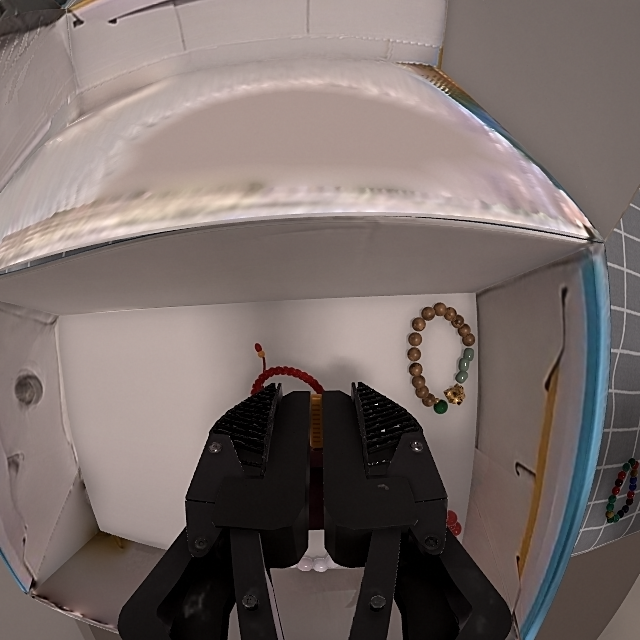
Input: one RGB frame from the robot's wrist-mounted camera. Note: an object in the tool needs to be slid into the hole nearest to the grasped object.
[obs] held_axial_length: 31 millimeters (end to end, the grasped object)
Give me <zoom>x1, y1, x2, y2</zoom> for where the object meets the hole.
<zoom>270, 370, 370, 470</zoom>
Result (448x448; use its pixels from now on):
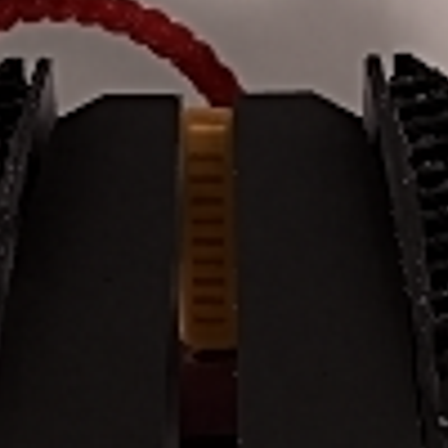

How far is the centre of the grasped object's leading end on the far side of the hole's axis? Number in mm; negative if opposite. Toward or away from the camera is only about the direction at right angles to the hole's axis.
+1.9

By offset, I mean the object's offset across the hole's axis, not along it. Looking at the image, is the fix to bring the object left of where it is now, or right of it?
The fix is to bring it right.

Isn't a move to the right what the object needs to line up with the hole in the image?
Yes

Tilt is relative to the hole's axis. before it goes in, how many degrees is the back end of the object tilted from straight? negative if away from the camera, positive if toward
+12°

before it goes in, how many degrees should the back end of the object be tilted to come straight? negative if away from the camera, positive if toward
-12°

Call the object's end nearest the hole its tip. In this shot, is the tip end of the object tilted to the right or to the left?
It's tilted to the left.
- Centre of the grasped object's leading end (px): (212, 345)
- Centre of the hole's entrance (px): (226, 354)
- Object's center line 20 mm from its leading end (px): (208, 195)
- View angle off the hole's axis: 70 deg
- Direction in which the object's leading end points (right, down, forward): [0.02, 0.99, 0.15]
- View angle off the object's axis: 58 deg

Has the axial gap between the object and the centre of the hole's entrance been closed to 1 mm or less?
Yes
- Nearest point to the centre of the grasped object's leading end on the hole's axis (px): (226, 349)
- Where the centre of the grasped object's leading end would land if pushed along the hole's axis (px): (212, 350)
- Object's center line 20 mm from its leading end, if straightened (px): (194, 183)
